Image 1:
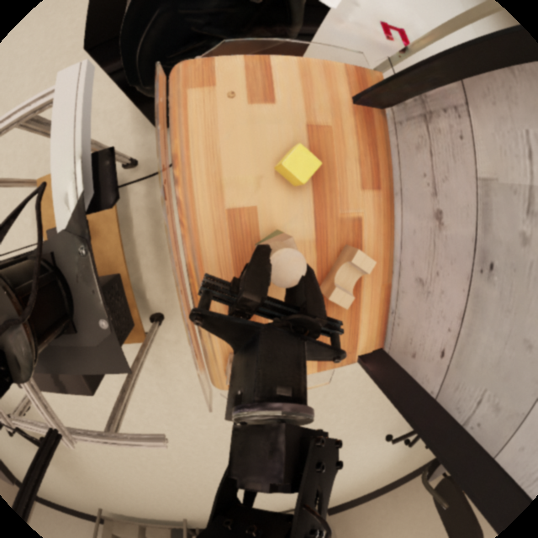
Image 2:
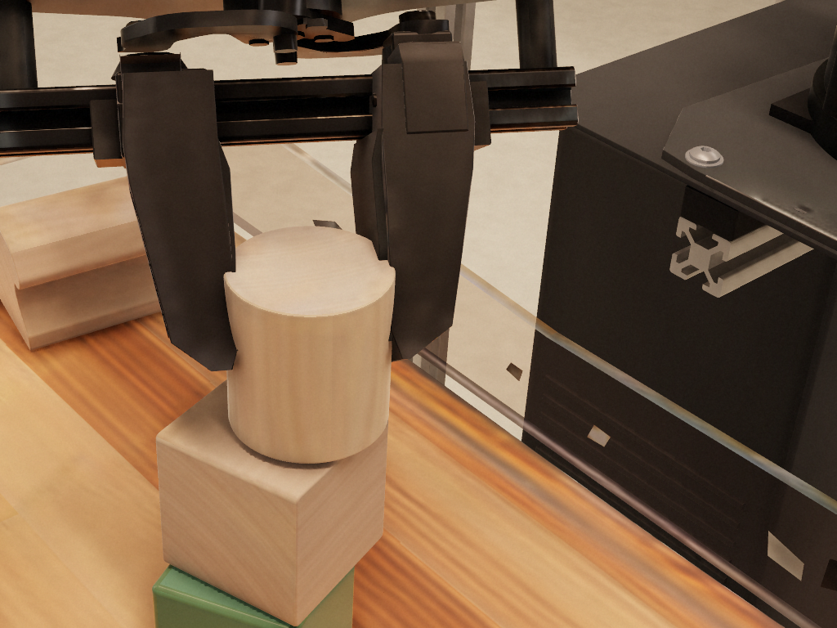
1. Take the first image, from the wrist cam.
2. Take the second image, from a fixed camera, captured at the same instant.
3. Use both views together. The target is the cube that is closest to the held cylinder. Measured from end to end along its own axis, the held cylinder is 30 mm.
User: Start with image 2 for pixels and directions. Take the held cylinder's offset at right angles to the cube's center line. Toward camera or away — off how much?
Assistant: 1 mm away from the camera.

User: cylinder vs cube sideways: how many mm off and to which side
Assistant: 6 mm, right
